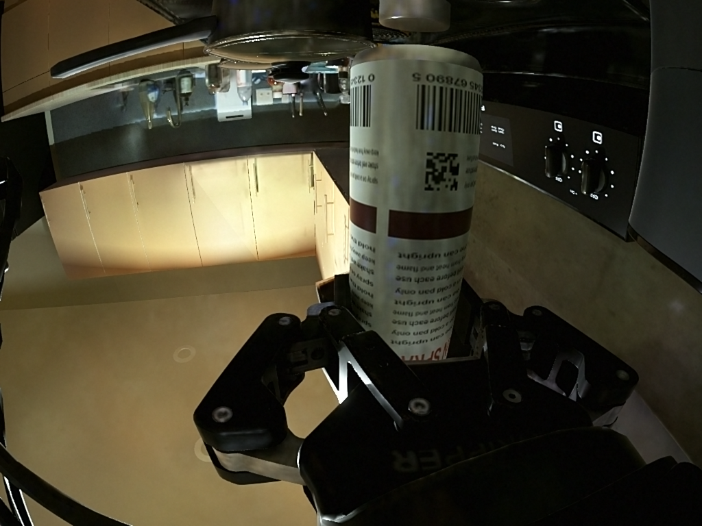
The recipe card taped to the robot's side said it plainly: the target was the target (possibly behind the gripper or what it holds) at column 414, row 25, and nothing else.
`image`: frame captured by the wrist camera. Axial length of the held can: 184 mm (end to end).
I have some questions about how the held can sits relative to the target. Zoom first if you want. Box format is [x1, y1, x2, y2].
[250, 0, 580, 330]
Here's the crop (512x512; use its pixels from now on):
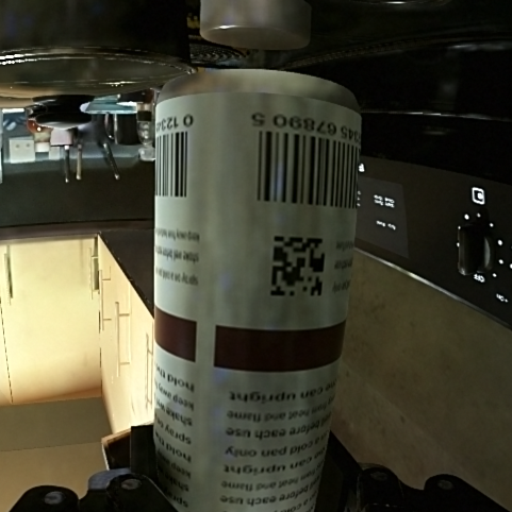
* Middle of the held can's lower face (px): (258, 90)
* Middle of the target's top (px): (254, 39)
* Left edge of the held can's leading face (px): (162, 88)
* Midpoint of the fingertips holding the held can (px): (227, 444)
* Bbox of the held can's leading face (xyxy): [162, 67, 356, 107]
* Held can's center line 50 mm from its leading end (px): (252, 272)
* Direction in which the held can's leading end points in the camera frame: [0.01, -0.91, -0.42]
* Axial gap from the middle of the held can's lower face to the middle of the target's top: 11.6 mm
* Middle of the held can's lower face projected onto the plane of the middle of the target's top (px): (260, 49)

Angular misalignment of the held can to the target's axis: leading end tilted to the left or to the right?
Left

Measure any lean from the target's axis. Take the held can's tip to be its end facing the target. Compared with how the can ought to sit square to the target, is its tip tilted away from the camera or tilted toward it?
Away from the camera

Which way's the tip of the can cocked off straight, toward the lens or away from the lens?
Away

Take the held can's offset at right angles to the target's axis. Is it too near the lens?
No
